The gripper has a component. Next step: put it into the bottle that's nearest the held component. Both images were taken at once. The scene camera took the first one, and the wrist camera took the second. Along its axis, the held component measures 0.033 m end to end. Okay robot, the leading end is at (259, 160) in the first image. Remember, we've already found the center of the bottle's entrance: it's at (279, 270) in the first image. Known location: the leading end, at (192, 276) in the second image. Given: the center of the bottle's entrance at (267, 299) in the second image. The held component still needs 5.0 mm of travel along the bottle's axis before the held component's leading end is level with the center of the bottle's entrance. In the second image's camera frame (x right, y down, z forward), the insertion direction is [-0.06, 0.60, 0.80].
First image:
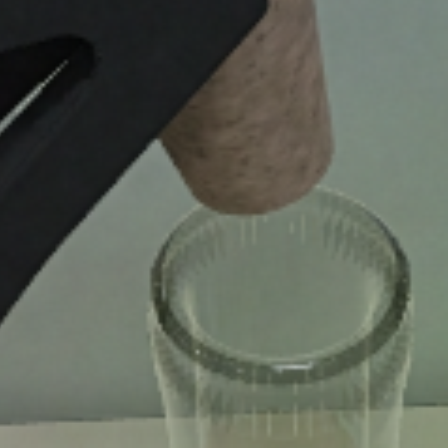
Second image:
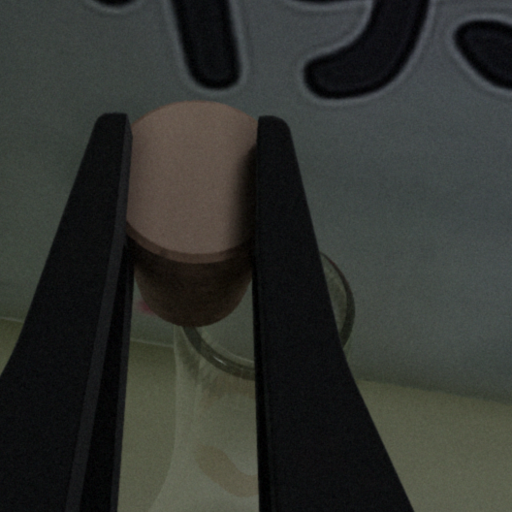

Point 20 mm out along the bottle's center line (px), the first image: (274, 136)
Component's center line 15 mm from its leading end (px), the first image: (225, 64)
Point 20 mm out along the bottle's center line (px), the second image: (277, 222)
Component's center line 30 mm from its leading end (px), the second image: (197, 187)
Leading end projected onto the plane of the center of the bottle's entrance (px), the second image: (192, 294)
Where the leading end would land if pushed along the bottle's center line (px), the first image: (261, 191)
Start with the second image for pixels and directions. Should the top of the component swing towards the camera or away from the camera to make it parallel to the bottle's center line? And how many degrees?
Away, 12 deg
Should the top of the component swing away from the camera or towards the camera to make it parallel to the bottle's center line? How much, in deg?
Away, 12 deg
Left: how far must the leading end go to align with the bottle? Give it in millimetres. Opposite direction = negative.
-12
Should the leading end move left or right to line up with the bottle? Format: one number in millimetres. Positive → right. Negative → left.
12
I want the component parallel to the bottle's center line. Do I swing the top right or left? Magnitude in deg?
Left, 1 deg
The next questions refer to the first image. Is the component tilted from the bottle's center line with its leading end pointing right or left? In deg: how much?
Right, 11 deg
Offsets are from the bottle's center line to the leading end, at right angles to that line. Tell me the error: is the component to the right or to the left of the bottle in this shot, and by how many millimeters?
To the left, 2 millimeters
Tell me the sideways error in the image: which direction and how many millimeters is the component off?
Left, 2 mm
